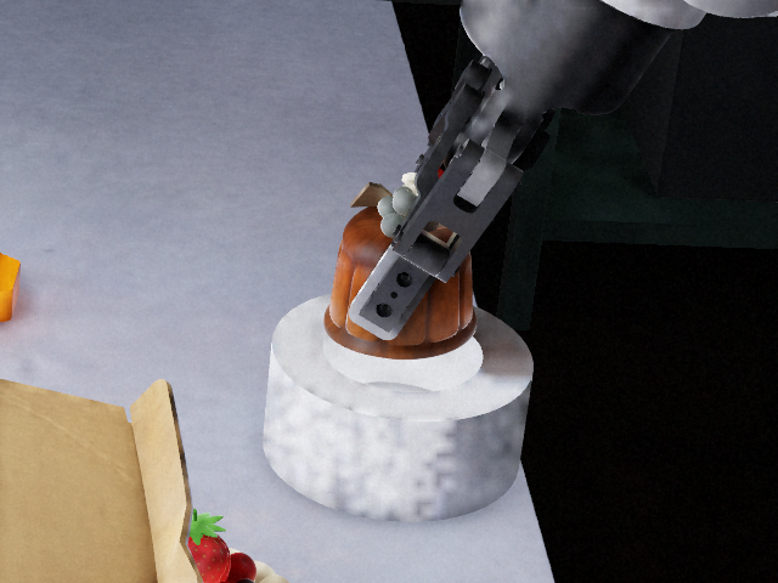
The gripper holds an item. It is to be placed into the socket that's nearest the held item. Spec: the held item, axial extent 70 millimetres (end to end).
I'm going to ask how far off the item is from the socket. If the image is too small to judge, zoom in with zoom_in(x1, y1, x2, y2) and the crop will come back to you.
zoom_in(290, 90, 640, 440)
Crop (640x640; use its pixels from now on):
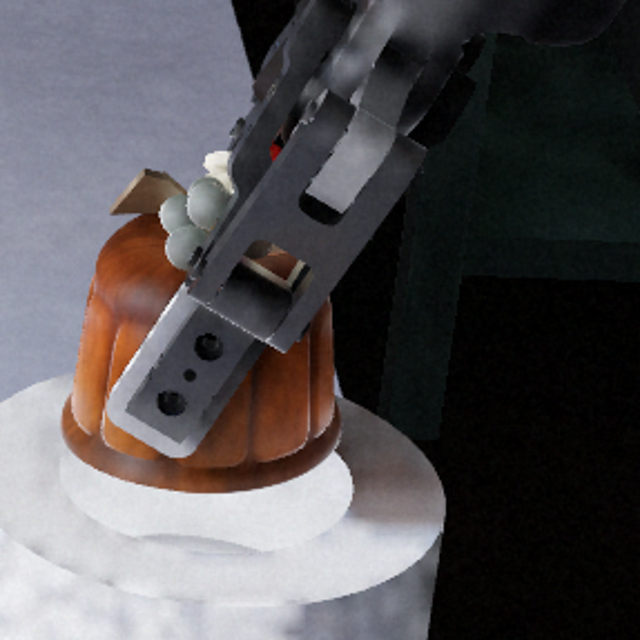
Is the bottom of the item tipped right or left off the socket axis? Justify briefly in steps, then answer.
Bottom at (201, 431)
50 mm back along its center line: (210, 232)
If it were straight, that would be at (224, 235)
The difference has a component of 14.7 px left
At about 4.54 px/mm, that's 14.7 / 4.54 = 3.2 mm
Its tail end leans asin(3.2 / 50) = 4° that way, so its bottom points right
So: right
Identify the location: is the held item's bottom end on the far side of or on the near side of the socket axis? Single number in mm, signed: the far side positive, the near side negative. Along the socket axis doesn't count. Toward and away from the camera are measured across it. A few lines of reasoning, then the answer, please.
Bottom at (201, 431), socket at (206, 477)
Gap along the axis ≈ 2.9 mm
Pushed straight in, it lands at (199, 442)
Its miss has a component of 33.8 px to the far side
Scale that way ≈ 2.21 px/mm
Offset = 33.8 / 2.21 = 15.3 mm
So: +15.3
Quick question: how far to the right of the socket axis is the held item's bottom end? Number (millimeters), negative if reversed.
-2.4
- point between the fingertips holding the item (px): (170, 362)
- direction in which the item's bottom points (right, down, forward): [-0.04, 0.89, 0.46]
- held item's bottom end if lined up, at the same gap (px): (207, 466)
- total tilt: 4 degrees
